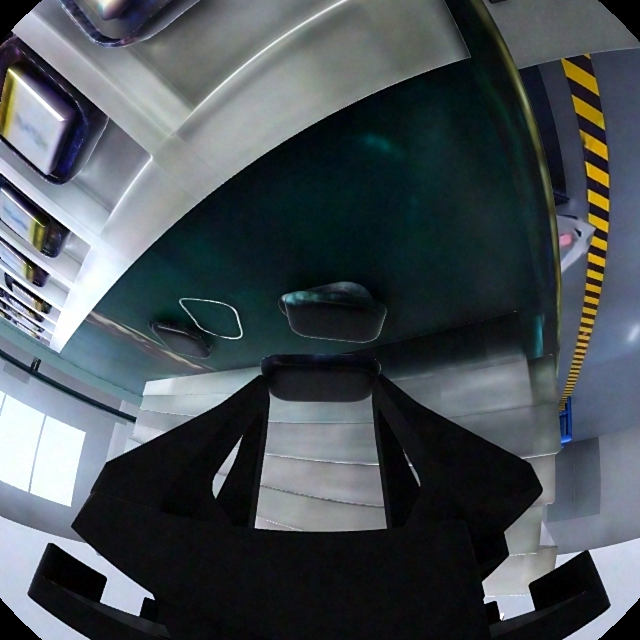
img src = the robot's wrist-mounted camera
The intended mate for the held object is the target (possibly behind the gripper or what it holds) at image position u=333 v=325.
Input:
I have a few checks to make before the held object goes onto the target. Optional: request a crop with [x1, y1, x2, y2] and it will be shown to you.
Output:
[250, 210, 480, 440]
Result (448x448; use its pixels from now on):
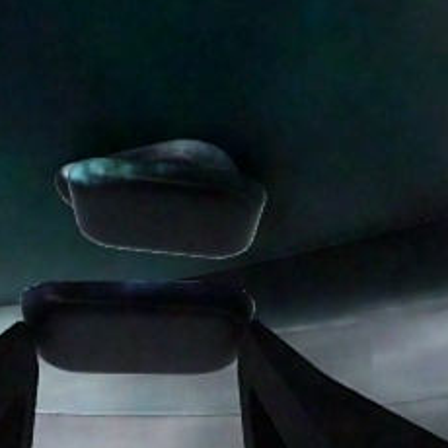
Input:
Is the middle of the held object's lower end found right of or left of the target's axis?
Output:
Left
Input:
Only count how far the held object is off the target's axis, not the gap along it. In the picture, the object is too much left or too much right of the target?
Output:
Too much left
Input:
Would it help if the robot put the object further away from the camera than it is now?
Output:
Yes
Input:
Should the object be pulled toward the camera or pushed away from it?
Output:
pushed
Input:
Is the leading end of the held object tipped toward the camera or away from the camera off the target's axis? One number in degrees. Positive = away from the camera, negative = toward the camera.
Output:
8
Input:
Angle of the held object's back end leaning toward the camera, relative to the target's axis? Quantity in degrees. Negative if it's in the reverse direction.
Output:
8
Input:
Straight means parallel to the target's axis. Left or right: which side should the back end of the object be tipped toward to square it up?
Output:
Left
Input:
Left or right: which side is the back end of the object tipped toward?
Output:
Right
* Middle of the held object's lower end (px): (137, 329)
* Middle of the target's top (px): (163, 224)
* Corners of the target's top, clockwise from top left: (67, 174), (263, 194), (242, 264), (84, 247)
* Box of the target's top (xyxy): [67, 174, 263, 264]
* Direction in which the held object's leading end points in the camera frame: [0.03, -0.78, 0.62]
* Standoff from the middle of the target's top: 29 mm
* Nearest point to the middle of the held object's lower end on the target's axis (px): (148, 339)
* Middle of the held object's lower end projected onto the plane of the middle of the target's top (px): (153, 209)
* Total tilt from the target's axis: 10 deg
